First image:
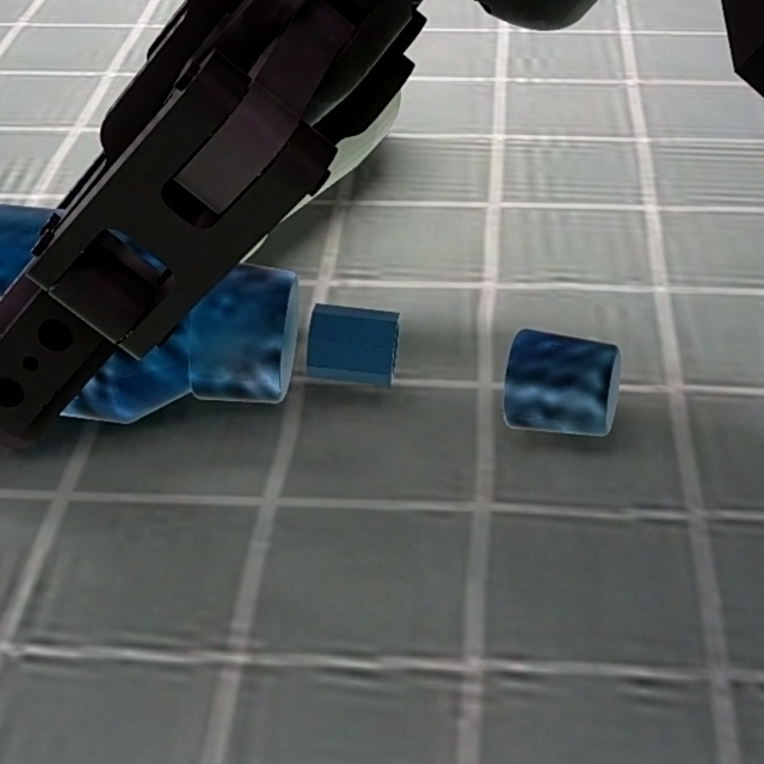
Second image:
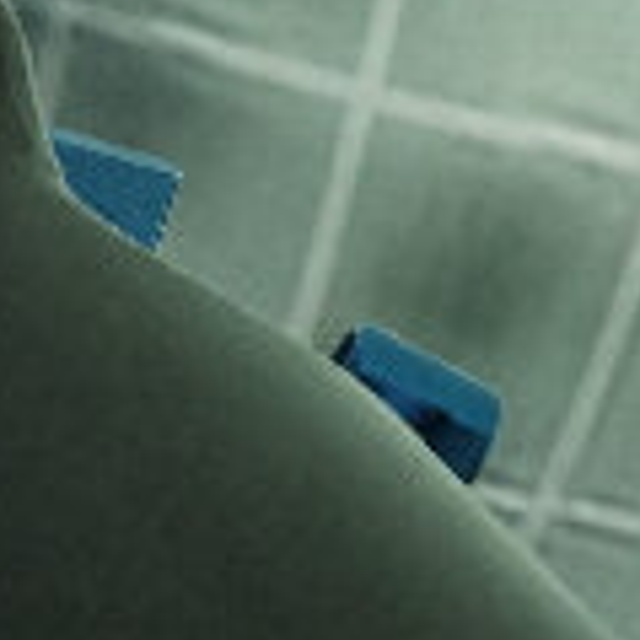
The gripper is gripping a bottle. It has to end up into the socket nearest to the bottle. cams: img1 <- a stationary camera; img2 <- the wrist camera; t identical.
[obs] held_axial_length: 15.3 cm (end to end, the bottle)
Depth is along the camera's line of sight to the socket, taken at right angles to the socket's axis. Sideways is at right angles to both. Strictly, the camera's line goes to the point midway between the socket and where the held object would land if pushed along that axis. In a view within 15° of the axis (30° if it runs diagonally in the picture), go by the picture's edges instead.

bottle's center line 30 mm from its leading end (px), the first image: (245, 332)
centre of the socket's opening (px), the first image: (512, 377)
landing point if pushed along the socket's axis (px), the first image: (522, 366)
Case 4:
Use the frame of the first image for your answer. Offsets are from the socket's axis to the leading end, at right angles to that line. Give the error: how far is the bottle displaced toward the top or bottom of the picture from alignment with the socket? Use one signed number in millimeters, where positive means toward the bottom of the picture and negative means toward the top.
-2 mm
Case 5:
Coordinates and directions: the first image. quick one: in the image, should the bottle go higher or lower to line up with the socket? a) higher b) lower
b
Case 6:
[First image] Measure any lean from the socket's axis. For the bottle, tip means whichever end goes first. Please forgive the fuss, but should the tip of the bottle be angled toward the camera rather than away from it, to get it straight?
Yes
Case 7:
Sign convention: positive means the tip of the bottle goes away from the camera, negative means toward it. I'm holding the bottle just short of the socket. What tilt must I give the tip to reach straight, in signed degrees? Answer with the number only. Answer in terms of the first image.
-10
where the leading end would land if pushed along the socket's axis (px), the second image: (360, 325)
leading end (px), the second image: (163, 226)
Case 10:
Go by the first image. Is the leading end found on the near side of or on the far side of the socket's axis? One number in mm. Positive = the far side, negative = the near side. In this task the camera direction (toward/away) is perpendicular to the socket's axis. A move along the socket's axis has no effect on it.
+9
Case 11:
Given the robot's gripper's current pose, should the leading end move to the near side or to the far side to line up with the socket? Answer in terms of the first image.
near side
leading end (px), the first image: (395, 349)
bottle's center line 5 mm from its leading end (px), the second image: (121, 212)
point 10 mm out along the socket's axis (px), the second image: (244, 353)
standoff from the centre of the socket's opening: 25 mm
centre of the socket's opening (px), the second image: (320, 392)
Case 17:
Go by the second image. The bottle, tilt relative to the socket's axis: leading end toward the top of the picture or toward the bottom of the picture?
up
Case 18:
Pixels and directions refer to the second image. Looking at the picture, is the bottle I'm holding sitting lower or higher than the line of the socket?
higher
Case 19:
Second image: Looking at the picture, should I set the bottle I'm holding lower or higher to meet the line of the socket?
lower
